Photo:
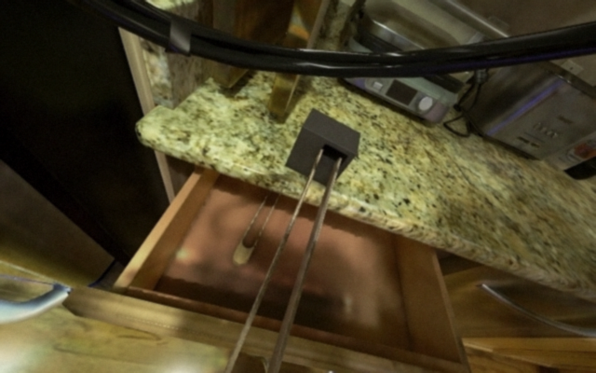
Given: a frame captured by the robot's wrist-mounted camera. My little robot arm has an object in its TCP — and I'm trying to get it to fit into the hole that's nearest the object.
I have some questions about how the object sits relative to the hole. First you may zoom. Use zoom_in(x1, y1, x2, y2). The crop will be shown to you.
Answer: zoom_in(260, 120, 370, 230)
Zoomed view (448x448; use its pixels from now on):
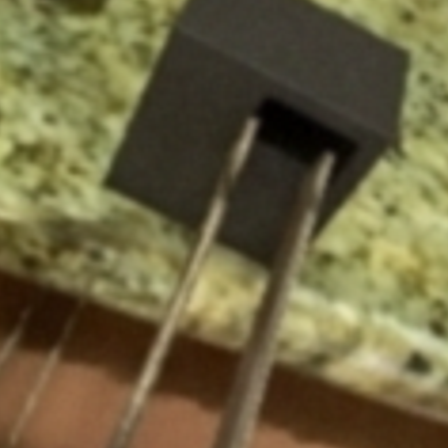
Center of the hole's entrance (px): (294, 148)
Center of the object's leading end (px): (280, 156)
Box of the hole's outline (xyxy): [231, 95, 361, 198]
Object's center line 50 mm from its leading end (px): (233, 284)
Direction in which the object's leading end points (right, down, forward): [0.32, -0.69, 0.65]
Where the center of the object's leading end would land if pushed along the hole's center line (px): (281, 152)
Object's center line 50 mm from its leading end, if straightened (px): (238, 284)
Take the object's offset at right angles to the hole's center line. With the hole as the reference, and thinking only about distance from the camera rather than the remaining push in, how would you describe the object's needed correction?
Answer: Closer to the camera
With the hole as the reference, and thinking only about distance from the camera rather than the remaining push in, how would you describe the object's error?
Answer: Further from the camera than the target
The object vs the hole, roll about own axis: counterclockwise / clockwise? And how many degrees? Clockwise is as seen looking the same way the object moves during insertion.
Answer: Counterclockwise, 3.4°
